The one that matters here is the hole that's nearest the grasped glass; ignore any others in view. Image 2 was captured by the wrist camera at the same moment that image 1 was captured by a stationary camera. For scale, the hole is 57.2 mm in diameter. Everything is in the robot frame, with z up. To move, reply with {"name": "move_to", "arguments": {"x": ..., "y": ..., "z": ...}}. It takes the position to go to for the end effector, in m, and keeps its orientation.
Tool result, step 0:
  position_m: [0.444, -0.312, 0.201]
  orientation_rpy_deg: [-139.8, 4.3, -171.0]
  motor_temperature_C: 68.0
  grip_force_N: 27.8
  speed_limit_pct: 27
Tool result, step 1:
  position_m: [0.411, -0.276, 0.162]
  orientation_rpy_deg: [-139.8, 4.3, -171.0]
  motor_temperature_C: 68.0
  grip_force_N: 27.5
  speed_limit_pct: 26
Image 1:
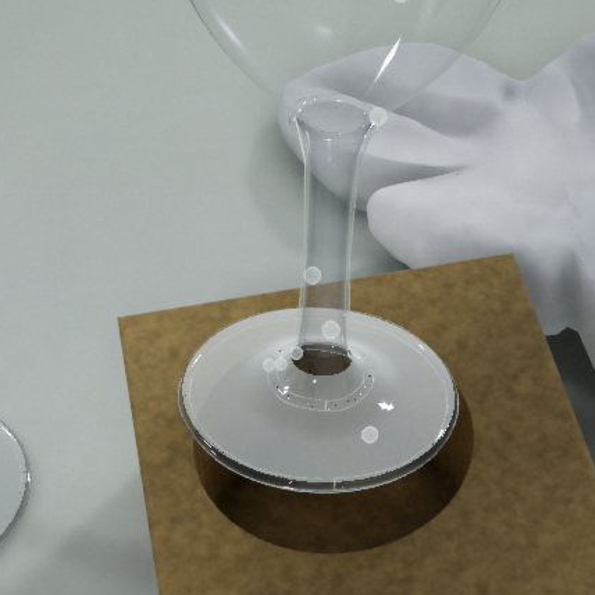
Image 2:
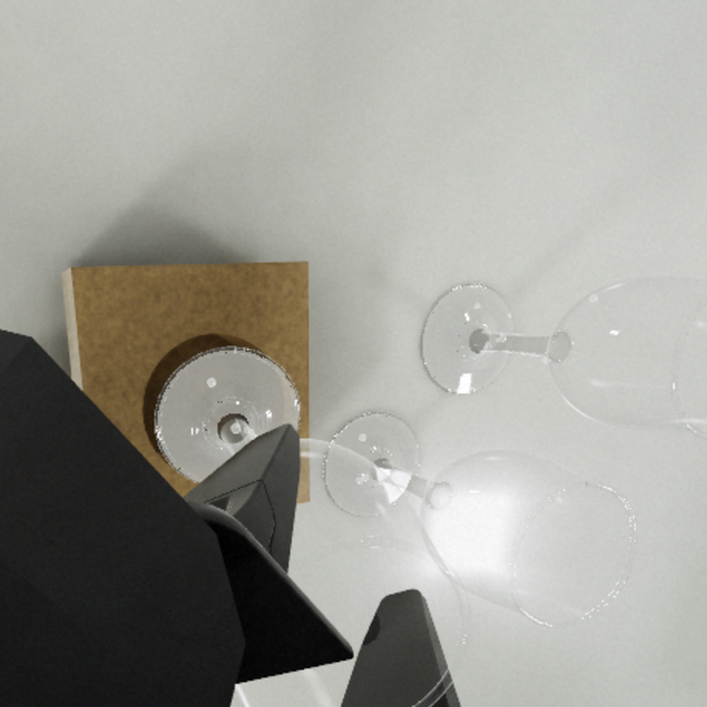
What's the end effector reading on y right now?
-0.276
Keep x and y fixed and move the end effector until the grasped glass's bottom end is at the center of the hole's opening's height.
{"name": "move_to", "arguments": {"x": 0.411, "y": -0.276, "z": 0.153}}
